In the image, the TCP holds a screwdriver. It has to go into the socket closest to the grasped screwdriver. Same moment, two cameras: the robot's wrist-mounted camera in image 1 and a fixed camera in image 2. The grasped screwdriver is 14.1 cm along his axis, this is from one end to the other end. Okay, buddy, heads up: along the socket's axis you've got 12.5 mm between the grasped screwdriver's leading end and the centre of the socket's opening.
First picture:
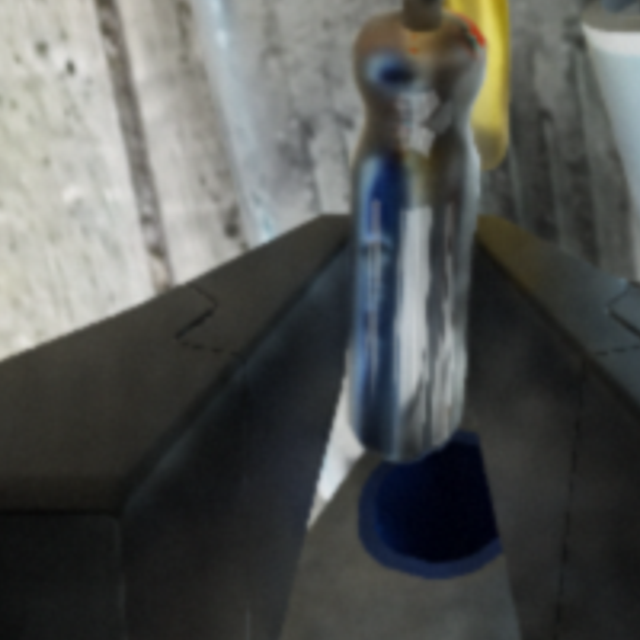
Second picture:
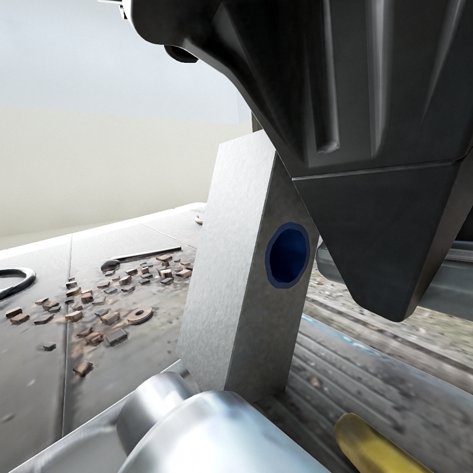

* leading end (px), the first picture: [402, 430]
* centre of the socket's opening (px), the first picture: [446, 497]
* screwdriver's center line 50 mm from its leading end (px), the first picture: [421, 79]
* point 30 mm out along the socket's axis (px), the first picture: [417, 298]
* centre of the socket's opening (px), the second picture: [289, 256]
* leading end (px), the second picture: [327, 255]
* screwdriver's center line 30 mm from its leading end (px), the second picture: [438, 278]
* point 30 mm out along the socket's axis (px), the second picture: [378, 280]
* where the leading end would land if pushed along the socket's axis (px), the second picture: [296, 248]
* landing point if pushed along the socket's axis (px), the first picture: [414, 511]
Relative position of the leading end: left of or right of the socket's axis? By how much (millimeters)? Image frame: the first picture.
left, 4.4 mm
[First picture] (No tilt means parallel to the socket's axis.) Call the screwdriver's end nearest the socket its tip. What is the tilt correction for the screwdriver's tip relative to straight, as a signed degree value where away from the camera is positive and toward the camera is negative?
-8°
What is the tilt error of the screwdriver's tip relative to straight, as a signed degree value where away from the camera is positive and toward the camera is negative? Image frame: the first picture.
+8°
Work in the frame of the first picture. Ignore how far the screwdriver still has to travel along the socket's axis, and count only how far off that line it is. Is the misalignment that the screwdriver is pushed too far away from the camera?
No
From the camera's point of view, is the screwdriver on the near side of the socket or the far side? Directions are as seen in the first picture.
The near side.
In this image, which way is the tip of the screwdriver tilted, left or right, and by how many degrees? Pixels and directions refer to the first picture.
Left, 9 degrees
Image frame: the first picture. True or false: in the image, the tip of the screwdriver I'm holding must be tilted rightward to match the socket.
True
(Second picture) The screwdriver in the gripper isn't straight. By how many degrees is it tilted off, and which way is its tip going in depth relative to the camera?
12°, tip away from the camera
